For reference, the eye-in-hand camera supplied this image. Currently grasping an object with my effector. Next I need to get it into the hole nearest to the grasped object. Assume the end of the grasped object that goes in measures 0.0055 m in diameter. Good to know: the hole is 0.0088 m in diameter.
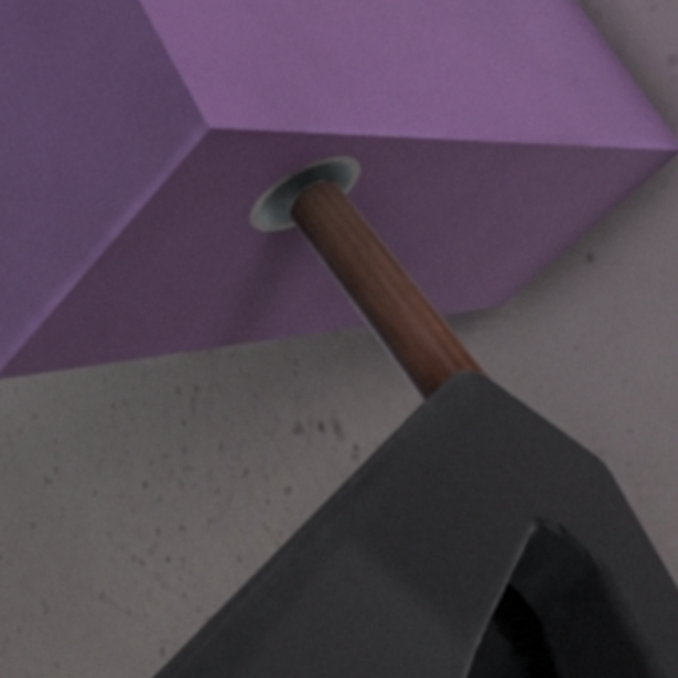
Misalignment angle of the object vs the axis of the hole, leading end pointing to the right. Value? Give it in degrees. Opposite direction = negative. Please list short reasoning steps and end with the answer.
Leading end at (308, 194)
10 mm back along its center line: (378, 286)
If it were straight, that would be at (365, 293)
The difference has a component of 14.9 px to the right
At about 12.5 px/mm, that's 14.9 / 12.5 = 1.2 mm
Its tail end leans asin(1.2 / 10) = 7° that way, so its leading end points to the left
Answer: -7
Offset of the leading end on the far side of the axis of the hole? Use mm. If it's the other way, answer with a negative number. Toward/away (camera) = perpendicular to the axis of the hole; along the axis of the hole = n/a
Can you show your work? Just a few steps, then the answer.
Leading end at (308, 194), hole at (306, 194)
Gap along the axis ≈ 0.5 mm
Pushed straight in, it lands at (306, 190)
Its miss has a component of 3.9 px nearer to the camera
Scale that way ≈ 4.91 px/mm
Offset = 3.9 / 4.91 = 0.8 mm
Answer: -0.8
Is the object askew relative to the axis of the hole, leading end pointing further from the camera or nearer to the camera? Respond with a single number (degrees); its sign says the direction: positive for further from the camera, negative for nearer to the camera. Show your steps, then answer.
Leading end at (308, 194)
10 mm back along its center line: (378, 286)
If it were straight, that would be at (365, 293)
The difference has a component of 1.4 px further from the camera
At about 4.01 px/mm, that's 1.4 / 4.01 = 0.3 mm
Its tail end leans asin(0.3 / 10) = 2° that way, so its leading end points nearer to the camera
Answer: -2
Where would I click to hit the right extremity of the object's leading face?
(332, 177)
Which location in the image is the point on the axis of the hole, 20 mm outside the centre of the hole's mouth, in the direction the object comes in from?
(422, 398)
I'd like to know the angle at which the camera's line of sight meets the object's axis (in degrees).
68°
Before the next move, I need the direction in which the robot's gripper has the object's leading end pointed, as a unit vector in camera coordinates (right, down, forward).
[-0.60, -0.74, 0.32]
